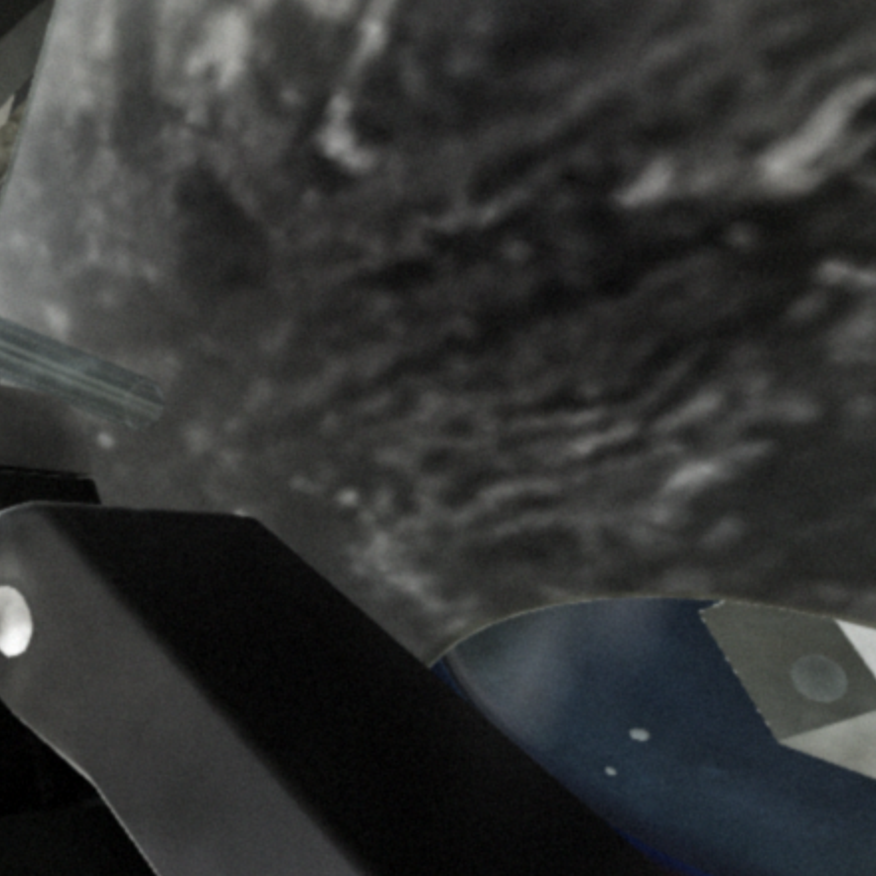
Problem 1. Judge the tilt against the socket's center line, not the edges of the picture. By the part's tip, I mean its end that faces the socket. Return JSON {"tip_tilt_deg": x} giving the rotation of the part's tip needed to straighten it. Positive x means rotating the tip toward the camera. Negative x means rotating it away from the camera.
{"tip_tilt_deg": 7}

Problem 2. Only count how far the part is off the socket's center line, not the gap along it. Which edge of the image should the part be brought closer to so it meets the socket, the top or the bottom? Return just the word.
top

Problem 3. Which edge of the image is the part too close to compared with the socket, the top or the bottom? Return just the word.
bottom
